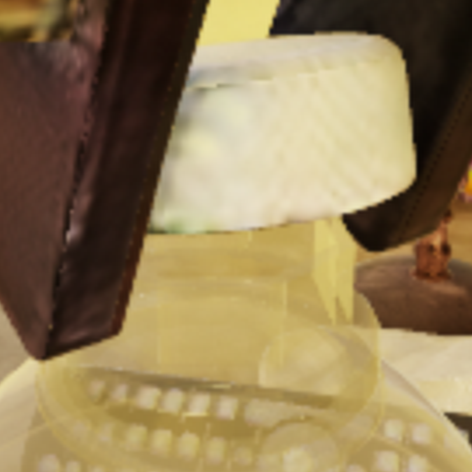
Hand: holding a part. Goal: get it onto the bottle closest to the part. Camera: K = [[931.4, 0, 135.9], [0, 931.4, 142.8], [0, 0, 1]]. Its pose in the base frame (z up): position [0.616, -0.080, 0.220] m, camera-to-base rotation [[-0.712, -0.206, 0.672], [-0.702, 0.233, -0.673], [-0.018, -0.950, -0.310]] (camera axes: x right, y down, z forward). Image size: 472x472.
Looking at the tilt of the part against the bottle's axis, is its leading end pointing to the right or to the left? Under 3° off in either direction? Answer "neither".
Right
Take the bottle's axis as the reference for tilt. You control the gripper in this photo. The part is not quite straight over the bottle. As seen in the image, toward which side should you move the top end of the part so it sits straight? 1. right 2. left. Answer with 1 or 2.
1
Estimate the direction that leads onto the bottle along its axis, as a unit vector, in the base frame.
[0.00, 0.00, -1.00]
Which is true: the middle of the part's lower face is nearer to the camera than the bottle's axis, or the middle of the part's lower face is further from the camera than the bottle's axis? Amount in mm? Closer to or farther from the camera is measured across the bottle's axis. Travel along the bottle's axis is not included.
Nearer, 0.5 mm
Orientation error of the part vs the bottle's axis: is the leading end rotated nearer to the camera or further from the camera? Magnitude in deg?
Nearer, 8°
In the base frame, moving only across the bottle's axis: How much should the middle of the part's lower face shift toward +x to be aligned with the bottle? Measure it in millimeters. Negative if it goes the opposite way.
1.6
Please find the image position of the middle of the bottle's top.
(210, 225)
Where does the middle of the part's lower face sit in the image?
(230, 187)
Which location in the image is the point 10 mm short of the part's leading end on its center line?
(217, 65)
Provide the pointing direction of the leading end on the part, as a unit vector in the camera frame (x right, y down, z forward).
[0.12, 0.98, 0.16]
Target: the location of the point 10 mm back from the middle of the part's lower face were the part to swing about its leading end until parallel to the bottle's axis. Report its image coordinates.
(231, 67)
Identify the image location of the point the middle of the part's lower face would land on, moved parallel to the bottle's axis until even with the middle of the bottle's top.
(229, 228)
